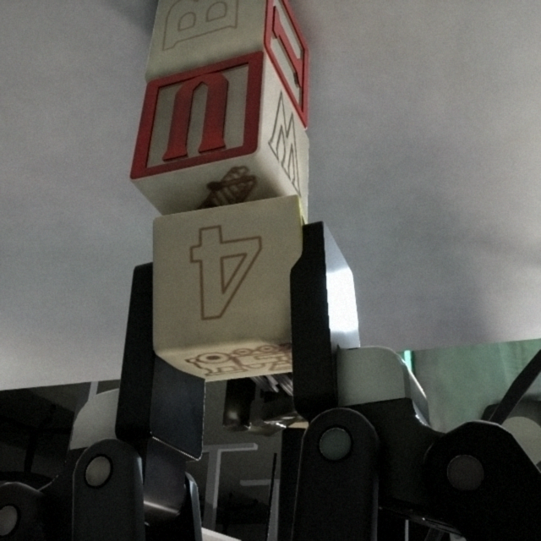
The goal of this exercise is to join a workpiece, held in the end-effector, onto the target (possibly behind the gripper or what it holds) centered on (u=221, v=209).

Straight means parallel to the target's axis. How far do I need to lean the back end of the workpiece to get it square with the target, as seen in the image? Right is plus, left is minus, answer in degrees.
-7°

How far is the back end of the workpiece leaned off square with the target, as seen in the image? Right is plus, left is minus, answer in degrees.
7°

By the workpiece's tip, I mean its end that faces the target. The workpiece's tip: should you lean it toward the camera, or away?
away

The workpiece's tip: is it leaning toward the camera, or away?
toward

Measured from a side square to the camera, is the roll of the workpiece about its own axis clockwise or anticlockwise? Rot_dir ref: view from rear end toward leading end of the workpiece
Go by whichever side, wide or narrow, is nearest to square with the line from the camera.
Anticlockwise

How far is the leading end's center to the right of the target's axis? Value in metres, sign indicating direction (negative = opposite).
0.0045

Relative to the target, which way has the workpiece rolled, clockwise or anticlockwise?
Clockwise

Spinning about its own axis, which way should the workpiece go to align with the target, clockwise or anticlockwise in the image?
It should go anticlockwise.

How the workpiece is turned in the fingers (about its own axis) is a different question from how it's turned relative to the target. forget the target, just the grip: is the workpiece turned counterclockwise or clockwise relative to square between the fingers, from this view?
clockwise

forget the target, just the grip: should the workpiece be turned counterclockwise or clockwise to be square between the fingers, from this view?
counterclockwise
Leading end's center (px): (240, 232)
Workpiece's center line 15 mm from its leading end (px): (244, 296)
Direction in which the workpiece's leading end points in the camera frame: [-0.07, -0.92, 0.39]
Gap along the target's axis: 0.0053 m
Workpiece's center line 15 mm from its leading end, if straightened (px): (235, 293)
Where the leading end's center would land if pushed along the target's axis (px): (241, 212)
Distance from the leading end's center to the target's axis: 0.0045 m
